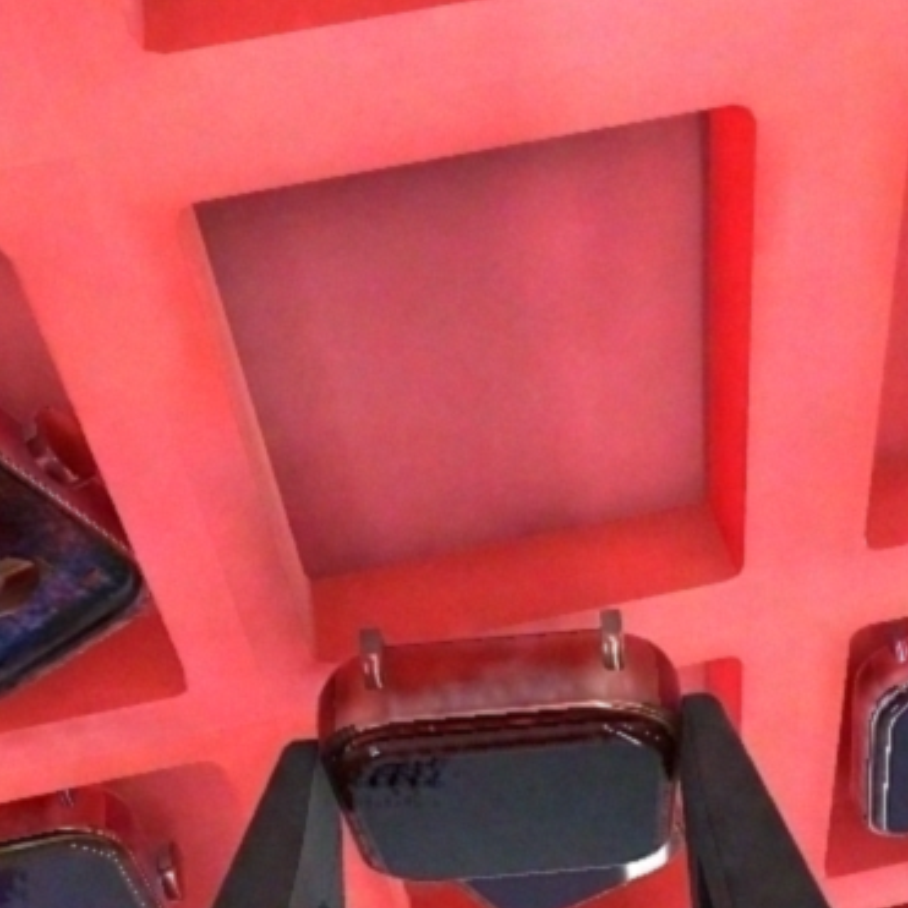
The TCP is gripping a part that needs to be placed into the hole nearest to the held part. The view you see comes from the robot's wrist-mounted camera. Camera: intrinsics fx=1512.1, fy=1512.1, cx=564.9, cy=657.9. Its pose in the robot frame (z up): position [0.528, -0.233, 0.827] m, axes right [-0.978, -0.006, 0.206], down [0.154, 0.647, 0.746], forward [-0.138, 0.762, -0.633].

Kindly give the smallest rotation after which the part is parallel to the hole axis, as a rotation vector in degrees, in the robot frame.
[13, -7, 0]

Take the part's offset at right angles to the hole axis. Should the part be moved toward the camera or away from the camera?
toward the camera

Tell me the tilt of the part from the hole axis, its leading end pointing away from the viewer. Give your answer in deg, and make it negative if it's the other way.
-12

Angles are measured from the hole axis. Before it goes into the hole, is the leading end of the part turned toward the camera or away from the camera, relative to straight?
toward

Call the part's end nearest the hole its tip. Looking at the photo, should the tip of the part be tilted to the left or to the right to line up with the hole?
To the left.

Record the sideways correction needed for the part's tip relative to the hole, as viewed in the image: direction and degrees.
Left, 9°

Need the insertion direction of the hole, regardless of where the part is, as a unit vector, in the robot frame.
[0.00, 0.00, -1.00]

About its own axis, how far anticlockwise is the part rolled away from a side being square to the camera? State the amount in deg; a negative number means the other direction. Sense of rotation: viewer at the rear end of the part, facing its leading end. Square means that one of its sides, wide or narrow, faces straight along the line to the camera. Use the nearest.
2

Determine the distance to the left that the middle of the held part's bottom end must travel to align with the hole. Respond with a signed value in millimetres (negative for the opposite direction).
-7.6

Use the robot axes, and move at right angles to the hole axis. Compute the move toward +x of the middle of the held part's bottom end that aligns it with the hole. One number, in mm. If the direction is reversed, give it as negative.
-4.9
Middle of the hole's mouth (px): (504, 426)
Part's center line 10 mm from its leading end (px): (509, 793)
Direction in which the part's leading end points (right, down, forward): [-0.08, -0.88, 0.46]
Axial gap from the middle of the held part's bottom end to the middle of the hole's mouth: 23.7 mm
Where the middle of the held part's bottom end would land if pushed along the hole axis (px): (468, 553)
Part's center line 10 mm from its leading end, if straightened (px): (521, 781)
